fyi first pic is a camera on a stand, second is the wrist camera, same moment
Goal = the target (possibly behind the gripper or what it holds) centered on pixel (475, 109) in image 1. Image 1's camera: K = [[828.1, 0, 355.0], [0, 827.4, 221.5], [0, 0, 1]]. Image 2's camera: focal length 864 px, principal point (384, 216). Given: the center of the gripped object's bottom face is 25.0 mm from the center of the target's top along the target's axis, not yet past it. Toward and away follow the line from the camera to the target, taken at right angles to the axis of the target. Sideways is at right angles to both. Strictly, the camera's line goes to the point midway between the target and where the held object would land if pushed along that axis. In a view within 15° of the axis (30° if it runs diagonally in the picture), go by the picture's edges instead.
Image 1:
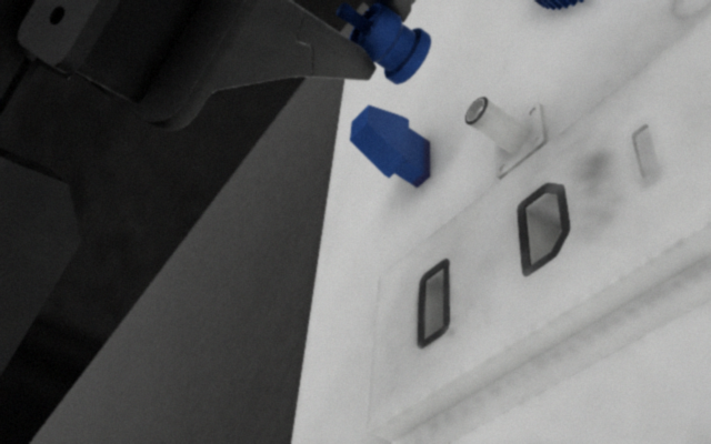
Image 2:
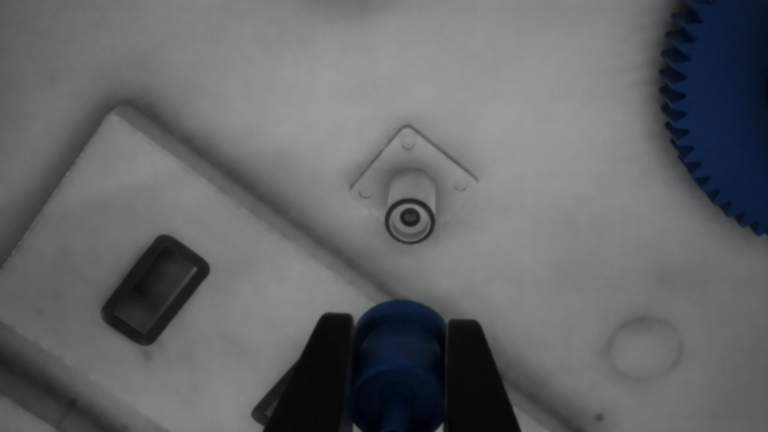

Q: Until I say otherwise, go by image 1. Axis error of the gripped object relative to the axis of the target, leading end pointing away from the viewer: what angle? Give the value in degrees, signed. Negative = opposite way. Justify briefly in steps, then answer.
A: If it were straight, the gripped object would be seen about 70° from end-on
It's seen about 69° from end-on
Its back end leans 70 - 69 = 1° toward the viewer, so its leading end points away from the viewer
=> 1
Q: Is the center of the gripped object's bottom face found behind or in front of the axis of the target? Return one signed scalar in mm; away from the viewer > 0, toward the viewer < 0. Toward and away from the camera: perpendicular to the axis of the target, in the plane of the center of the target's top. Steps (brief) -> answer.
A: Image 1: leading end at (412, 60), target at (475, 109)
Image 2: leading end at (401, 341), target at (409, 222)
Let g be the gap along the axis, d the offset away from image 1's camera, and s the offset downward in image 1
s ≈ -1.2 mm
In image 1 it looks 19.4 mm out along the axis: 0.9 g + 0.43 d = 19.4
In image 2 it looks 17.1 mm out along the axis: 0.4 g - 0.91 d - 0.1 s = 17.1
Solving: g = 25.2 mm, d = -7.6 mm
=> -7.6
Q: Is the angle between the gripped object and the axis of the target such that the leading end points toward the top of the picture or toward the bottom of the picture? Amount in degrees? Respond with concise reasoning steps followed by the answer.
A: Leading end at (412, 60)
20 mm back along its center line: (347, 13)
If it were straight, that would be at (346, 13)
The difference has a component of 0.7 px toward the top of the picture
At about 4.37 px/mm, that's 0.7 / 4.37 = 0.2 mm
Its back end leans asin(0.2 / 20) = 1° that way, so its leading end points toward the bottom of the picture
=> down, 1 degree
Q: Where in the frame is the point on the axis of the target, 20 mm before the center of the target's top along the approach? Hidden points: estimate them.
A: (416, 69)
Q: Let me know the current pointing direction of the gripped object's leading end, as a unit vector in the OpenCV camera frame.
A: [0.79, 0.47, 0.40]
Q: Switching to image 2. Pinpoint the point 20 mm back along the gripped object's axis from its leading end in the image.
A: (395, 429)
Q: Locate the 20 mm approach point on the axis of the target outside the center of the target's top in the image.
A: (404, 278)
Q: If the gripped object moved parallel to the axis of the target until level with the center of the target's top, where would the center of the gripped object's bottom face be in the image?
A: (408, 263)
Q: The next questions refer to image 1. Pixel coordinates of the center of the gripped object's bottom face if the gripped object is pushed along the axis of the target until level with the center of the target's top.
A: (488, 113)
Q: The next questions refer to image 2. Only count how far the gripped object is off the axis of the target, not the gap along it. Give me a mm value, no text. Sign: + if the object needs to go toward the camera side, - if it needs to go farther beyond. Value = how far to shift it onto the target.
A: 7.6
